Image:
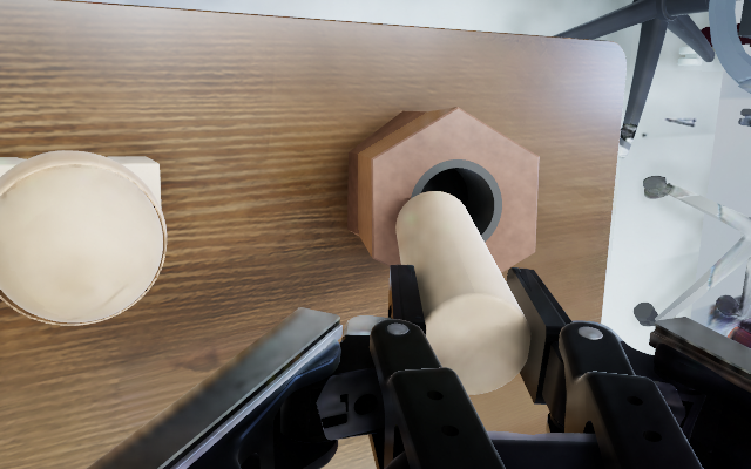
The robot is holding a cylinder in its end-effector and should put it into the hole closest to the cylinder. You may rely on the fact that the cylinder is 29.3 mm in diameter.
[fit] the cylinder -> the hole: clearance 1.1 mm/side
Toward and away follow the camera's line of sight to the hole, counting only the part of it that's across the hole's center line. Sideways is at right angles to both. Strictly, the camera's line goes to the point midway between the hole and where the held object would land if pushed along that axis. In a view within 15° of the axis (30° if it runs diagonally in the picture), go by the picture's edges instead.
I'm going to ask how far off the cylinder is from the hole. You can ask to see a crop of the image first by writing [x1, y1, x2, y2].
[370, 90, 670, 390]
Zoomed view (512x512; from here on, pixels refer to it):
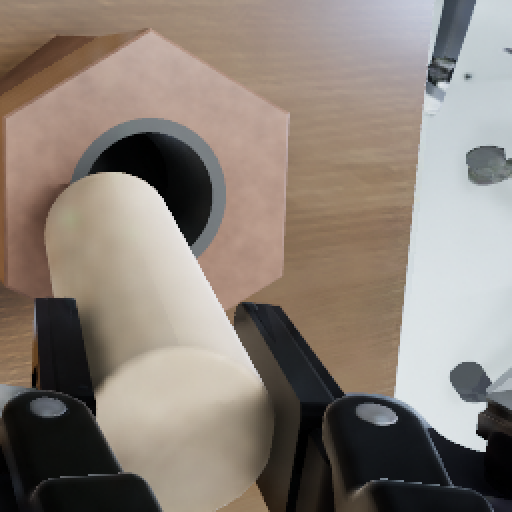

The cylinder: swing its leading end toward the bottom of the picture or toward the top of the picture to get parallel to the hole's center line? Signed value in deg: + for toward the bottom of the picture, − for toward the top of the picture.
12

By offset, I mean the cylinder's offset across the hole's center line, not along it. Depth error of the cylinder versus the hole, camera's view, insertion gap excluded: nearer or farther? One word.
nearer

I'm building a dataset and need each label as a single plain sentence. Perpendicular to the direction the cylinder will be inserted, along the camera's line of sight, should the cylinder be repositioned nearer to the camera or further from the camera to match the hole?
It should be repositioned further from the camera.

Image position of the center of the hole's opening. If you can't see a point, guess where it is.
(147, 199)

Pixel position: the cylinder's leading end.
(107, 231)

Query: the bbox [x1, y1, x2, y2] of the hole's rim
[82, 132, 212, 265]

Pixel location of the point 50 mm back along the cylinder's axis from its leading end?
(138, 322)

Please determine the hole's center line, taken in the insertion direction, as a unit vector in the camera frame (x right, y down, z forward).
[-0.13, -0.17, 0.98]

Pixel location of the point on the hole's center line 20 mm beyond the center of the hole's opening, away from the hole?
(172, 210)

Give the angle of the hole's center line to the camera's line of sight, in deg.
17°

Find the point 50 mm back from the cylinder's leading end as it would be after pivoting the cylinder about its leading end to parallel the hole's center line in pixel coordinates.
(169, 274)

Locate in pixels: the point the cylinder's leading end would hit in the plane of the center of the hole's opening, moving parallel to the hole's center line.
(103, 228)
